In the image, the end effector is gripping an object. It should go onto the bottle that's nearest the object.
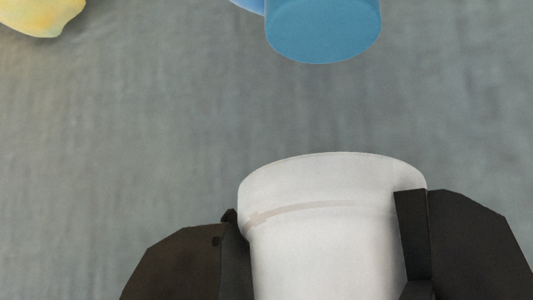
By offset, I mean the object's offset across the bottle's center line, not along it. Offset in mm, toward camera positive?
-10 mm
